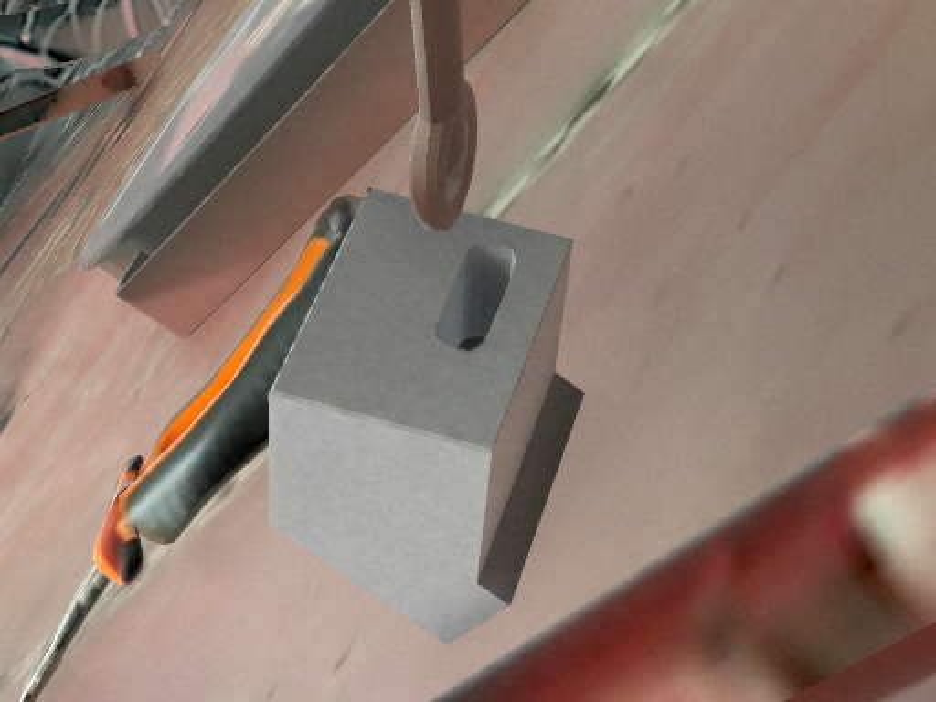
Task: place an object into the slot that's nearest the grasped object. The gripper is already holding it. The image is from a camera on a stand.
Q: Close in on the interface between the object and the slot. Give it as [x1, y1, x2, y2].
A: [130, 0, 690, 560]
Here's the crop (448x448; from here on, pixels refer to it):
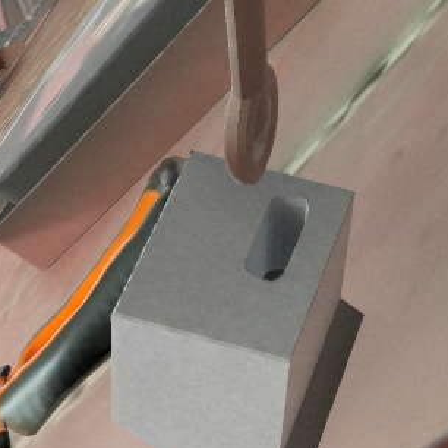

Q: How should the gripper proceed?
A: Swing the object's rear end 6° right and 3° towards the camera, pivoting on its leading end. Move the object 0.65 cm right and 0.33 cm towards the camera. Then push it straight in.

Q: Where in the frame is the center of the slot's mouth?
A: (277, 235)

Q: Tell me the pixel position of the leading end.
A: (255, 174)

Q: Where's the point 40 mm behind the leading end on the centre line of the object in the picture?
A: (245, 34)

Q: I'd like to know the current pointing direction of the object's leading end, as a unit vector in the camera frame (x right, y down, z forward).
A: [0.04, 0.72, 0.70]

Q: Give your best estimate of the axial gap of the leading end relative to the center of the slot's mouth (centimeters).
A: 1.64 cm

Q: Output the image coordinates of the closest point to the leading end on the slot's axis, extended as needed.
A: (282, 187)

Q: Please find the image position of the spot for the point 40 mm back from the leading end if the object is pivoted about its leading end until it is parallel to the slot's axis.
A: (265, 41)

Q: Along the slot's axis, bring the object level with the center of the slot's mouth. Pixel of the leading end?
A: (251, 223)
